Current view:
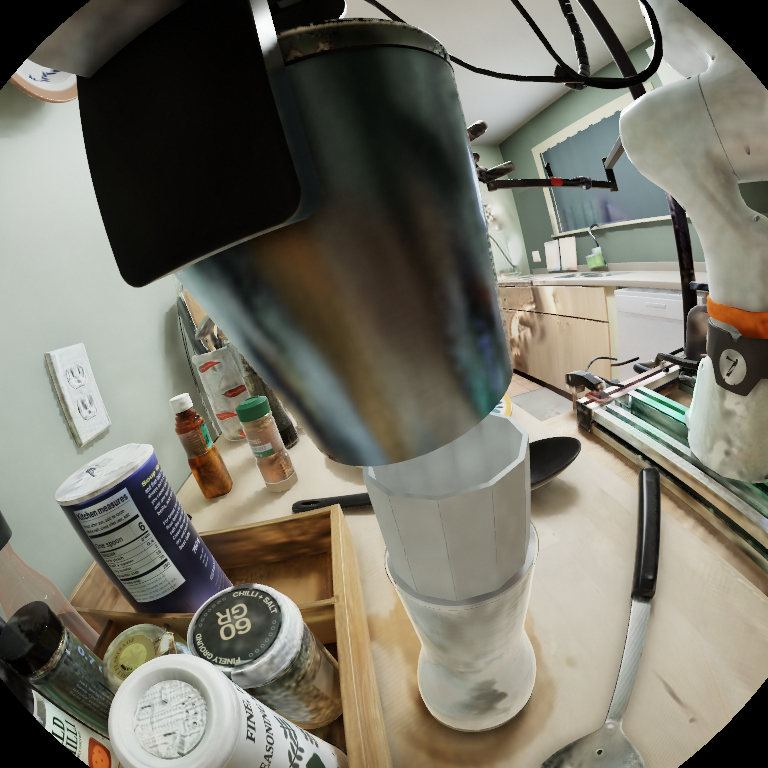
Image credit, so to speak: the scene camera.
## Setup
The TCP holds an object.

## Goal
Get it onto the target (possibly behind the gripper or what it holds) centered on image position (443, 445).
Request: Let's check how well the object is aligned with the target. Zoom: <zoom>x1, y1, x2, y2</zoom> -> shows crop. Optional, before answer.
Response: <zoom>140, 150, 590, 600</zoom>
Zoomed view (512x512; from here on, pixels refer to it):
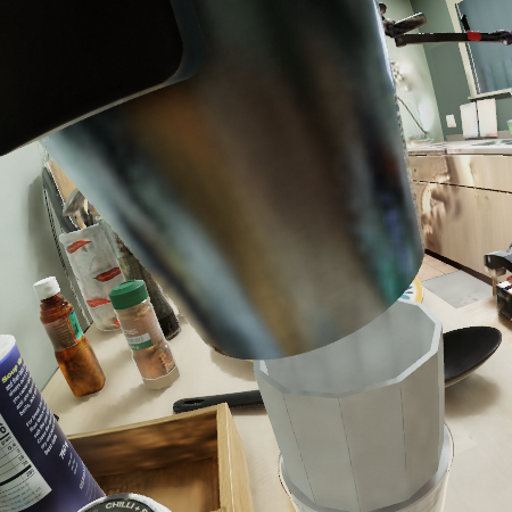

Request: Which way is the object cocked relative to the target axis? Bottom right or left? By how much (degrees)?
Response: Right, 10 degrees

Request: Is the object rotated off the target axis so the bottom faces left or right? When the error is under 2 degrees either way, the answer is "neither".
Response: Right

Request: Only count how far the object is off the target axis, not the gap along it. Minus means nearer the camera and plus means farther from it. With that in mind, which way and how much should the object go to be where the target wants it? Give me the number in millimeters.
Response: +1 mm

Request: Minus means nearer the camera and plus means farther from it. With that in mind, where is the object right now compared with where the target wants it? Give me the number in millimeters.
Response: -1 mm

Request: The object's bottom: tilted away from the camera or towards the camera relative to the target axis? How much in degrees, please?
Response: Away, 11 degrees
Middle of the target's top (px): [345, 336]
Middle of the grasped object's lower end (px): [304, 270]
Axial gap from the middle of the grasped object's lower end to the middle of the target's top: 17 mm
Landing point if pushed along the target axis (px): [321, 345]
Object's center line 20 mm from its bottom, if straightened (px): [280, 169]
